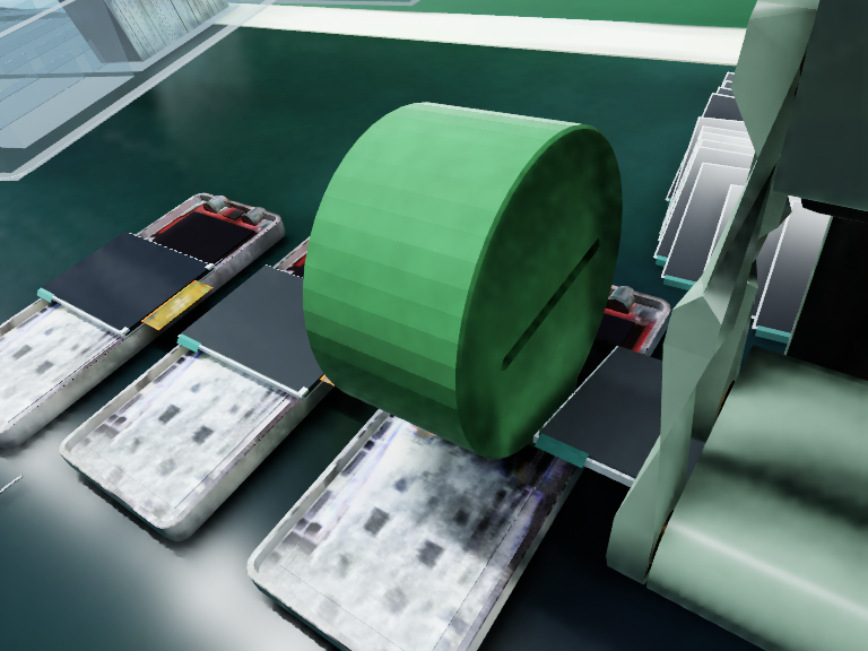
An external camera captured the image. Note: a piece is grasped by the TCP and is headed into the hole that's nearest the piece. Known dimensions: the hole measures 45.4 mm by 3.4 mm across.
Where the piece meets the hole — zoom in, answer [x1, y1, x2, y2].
[300, 100, 760, 560]
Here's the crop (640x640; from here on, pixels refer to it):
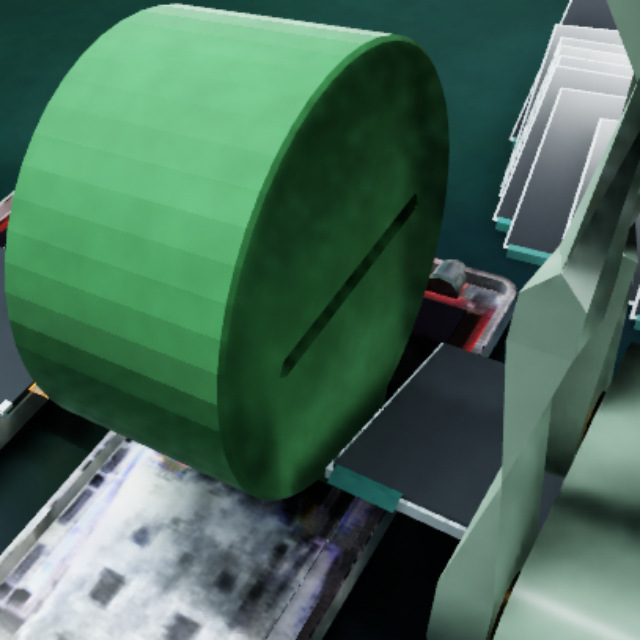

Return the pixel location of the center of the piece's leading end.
[384, 404]

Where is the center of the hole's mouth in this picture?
[353, 280]

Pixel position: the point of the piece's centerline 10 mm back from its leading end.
[441, 426]

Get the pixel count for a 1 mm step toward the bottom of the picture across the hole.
6.5

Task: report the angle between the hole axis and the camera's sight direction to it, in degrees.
68°

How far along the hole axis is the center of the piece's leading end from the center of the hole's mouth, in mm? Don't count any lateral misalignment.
5.9 mm

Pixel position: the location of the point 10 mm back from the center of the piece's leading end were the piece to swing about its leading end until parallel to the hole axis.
[441, 425]

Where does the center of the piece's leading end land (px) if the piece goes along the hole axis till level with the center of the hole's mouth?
[352, 392]

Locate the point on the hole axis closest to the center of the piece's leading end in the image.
[389, 290]

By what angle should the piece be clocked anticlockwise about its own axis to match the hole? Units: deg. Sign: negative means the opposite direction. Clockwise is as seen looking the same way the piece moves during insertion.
14

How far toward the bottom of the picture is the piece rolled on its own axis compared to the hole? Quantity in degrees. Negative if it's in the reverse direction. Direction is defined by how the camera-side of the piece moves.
-14

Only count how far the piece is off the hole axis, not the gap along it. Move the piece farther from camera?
No

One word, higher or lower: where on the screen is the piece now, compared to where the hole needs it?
lower

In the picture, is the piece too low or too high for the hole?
It's too low in the picture.
